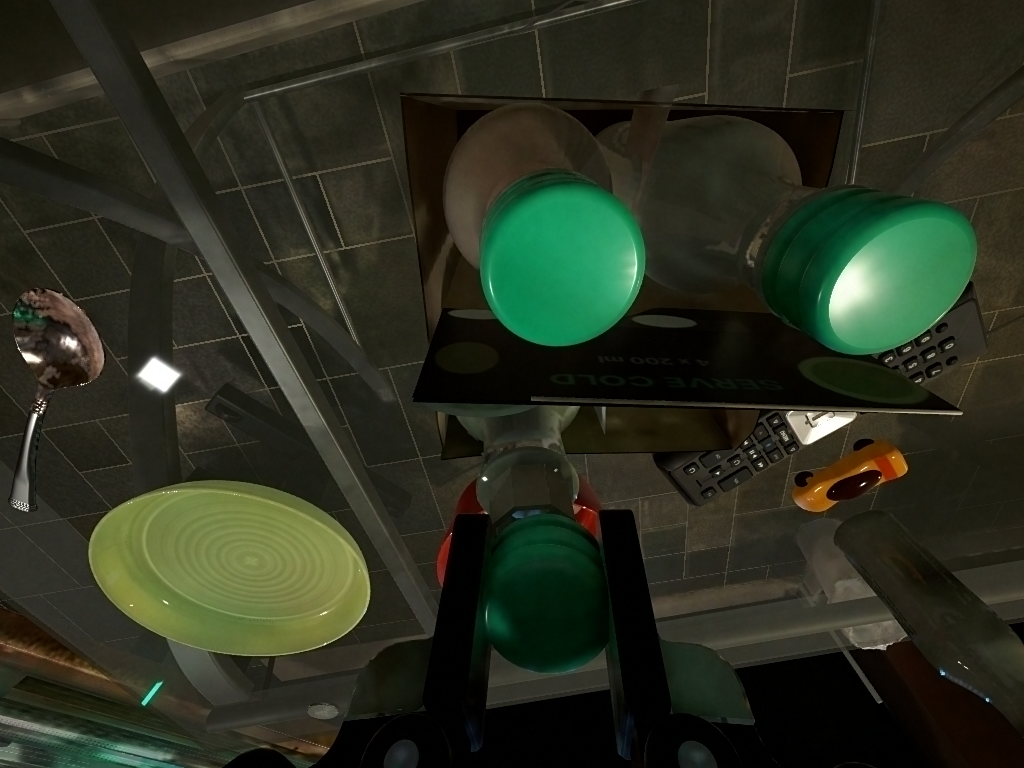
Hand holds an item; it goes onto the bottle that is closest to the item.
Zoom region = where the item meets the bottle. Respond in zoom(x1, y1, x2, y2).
zoom(420, 450, 670, 700)
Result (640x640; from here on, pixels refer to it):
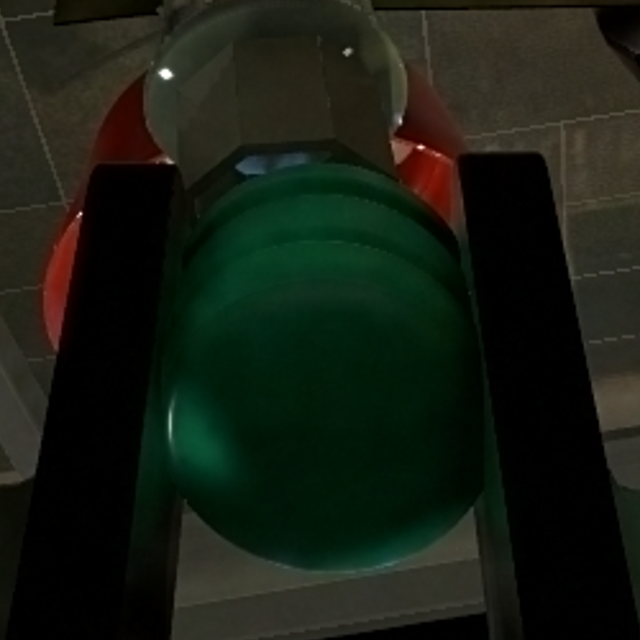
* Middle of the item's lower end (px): x=323, y=296
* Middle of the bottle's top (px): x=289, y=220
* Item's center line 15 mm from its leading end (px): x=325, y=419
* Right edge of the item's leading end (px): x=473, y=285
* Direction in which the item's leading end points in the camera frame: [0.07, -0.20, 0.98]
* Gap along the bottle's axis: 5 mm
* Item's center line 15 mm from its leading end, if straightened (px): x=346, y=468
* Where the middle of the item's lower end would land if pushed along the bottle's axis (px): x=316, y=247

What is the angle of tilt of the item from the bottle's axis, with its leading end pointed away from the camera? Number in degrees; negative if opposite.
20

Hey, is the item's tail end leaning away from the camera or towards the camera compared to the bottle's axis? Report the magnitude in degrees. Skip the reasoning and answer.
Towards, 20°

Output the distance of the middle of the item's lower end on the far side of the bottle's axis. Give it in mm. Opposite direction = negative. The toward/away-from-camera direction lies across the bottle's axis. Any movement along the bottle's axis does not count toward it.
4
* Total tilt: 20°
